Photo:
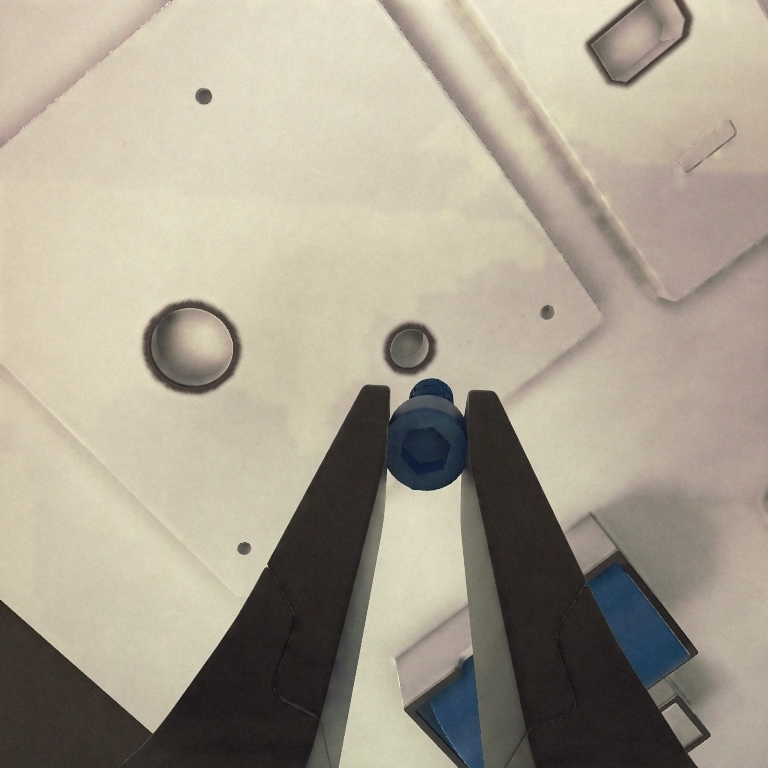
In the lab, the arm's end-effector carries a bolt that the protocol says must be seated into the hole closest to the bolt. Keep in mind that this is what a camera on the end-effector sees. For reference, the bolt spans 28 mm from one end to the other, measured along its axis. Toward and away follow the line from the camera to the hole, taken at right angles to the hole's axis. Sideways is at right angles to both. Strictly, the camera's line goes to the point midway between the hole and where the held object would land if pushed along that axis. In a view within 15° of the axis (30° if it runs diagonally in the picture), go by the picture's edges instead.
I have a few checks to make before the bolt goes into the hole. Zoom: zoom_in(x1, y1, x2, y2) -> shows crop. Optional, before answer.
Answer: zoom_in(320, 230, 560, 470)
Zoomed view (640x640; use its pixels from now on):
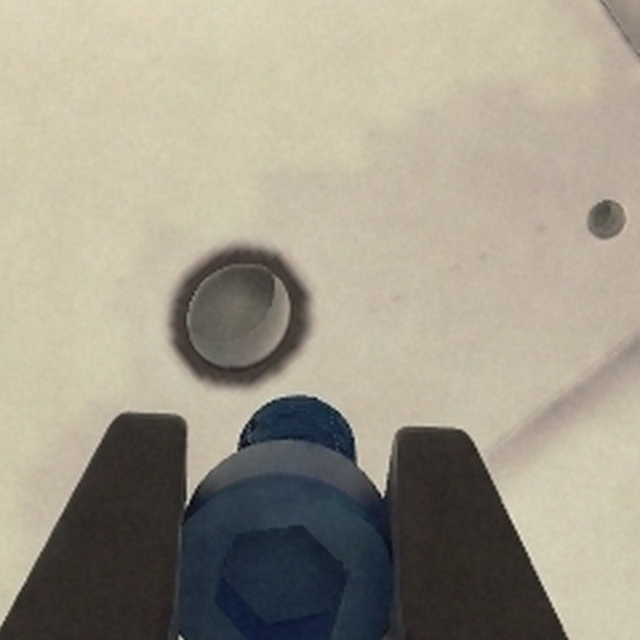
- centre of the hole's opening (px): (240, 318)
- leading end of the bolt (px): (297, 451)
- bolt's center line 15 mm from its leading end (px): (290, 517)
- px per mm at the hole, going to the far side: 11.2
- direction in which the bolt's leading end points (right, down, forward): [0.08, -0.24, 0.97]
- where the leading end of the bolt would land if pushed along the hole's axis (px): (215, 299)
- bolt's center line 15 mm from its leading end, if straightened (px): (337, 525)
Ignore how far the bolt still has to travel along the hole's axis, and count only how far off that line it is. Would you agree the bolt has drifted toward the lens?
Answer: Yes
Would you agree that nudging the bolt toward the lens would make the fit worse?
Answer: Yes
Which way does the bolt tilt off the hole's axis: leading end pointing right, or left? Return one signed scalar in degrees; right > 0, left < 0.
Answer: 8
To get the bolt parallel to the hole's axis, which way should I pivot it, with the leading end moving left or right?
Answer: left
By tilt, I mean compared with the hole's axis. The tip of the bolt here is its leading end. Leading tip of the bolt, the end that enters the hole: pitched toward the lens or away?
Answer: Away
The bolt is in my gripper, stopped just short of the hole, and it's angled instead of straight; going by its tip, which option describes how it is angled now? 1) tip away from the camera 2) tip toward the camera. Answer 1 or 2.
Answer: 1
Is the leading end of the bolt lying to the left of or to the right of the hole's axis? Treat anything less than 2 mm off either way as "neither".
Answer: neither
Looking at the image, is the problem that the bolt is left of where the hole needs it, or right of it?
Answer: It's left of it.
